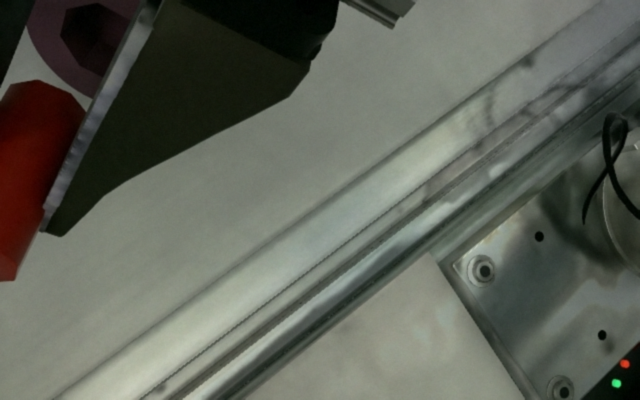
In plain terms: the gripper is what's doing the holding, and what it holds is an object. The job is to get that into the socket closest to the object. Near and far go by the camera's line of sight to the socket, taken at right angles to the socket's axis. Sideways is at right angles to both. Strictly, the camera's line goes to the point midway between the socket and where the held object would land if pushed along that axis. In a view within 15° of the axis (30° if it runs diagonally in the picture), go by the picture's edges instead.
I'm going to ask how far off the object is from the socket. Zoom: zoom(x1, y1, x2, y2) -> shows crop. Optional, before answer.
zoom(0, 0, 270, 270)
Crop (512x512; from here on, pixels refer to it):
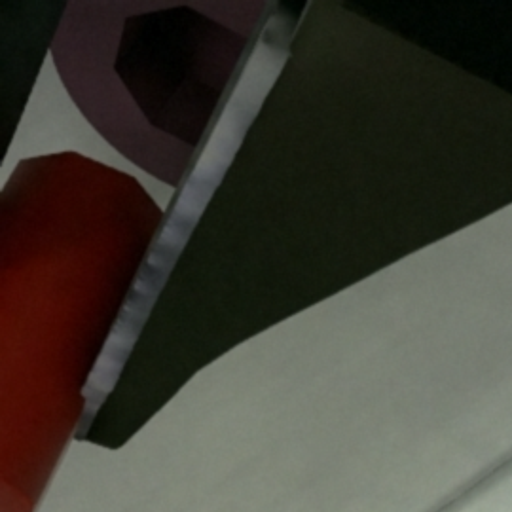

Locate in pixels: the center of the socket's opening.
(200, 85)

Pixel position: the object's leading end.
(93, 207)

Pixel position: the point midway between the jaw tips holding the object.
(42, 314)

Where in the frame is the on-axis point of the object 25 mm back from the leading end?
(6, 369)

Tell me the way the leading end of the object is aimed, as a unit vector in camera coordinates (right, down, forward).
[0.13, -0.80, 0.59]

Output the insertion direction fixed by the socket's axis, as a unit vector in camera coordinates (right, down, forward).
[0.18, -0.73, 0.66]

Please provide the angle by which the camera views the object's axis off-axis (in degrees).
54 degrees

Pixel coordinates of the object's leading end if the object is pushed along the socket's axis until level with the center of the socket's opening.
(187, 77)

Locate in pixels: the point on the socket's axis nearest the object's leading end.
(107, 215)

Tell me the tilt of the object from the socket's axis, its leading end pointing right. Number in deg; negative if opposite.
-6

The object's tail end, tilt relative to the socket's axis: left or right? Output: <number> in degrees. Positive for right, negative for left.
6

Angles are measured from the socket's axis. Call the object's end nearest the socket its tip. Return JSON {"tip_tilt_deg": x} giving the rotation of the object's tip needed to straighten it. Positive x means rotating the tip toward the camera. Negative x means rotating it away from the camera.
{"tip_tilt_deg": -2}

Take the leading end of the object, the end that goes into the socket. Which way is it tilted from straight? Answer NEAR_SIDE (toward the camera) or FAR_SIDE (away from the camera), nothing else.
NEAR_SIDE
